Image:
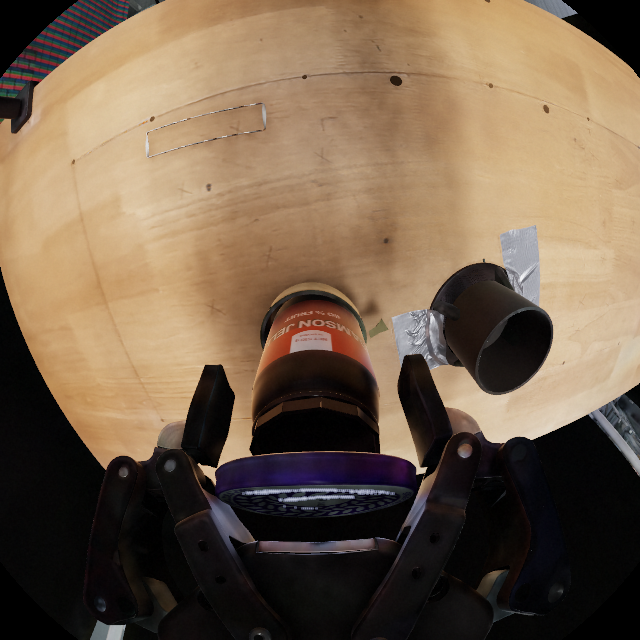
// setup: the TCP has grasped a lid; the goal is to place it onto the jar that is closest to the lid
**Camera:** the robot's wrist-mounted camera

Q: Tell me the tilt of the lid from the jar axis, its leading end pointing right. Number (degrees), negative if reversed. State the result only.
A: -1.2
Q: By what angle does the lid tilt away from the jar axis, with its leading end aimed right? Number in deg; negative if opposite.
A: -1.2
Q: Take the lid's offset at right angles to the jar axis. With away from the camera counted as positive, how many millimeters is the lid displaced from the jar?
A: -19 mm
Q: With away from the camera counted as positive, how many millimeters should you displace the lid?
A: 19 mm
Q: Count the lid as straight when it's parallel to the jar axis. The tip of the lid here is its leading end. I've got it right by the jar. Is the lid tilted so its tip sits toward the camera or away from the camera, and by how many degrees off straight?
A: Tip toward the camera, 18.0°
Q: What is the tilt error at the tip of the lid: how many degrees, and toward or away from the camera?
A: 18.0° toward the camera
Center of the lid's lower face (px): (316, 484)
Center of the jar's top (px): (316, 455)
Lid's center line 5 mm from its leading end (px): (316, 497)
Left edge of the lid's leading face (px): (219, 479)
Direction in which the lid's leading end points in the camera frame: [-0.03, -0.67, 0.74]
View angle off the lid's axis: 76.1 deg
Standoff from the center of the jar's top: 28 mm
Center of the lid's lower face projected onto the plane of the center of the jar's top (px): (315, 427)
